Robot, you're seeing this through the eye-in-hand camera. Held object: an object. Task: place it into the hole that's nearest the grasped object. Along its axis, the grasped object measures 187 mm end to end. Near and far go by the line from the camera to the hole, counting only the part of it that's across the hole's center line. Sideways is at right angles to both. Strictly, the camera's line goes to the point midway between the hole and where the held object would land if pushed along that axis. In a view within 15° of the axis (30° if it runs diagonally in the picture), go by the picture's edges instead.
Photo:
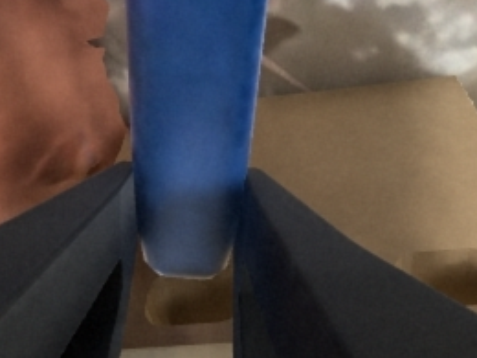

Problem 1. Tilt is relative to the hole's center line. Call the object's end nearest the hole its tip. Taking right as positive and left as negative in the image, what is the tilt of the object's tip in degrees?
-11°

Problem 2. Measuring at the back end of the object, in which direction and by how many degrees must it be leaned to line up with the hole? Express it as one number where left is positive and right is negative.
+11°

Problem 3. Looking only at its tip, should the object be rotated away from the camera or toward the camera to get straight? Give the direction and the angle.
Toward the camera, 13°
